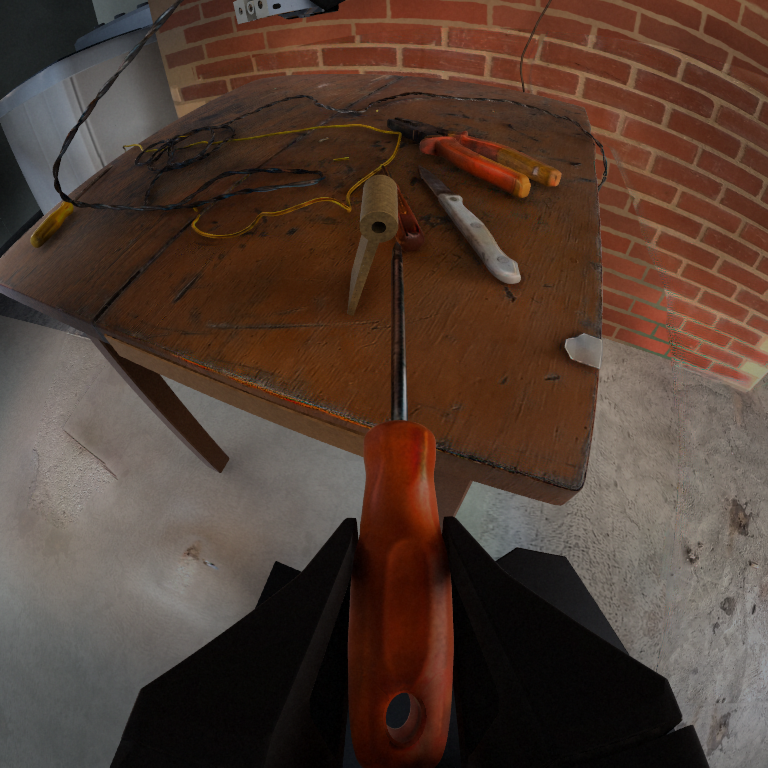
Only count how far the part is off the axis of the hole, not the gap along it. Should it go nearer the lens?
Yes
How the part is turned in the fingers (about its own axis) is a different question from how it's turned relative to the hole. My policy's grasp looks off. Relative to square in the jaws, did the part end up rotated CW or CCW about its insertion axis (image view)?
CW
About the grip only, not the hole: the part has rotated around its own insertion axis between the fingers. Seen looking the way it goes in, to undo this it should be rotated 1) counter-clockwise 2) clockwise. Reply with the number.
1
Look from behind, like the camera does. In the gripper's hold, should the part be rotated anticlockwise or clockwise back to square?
It should be rotated anticlockwise by 23 degrees.
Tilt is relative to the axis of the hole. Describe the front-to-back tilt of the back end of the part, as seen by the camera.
Leaning toward the camera
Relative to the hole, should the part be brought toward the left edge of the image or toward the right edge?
It should be brought toward the left edge.
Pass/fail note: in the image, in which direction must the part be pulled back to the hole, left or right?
Left
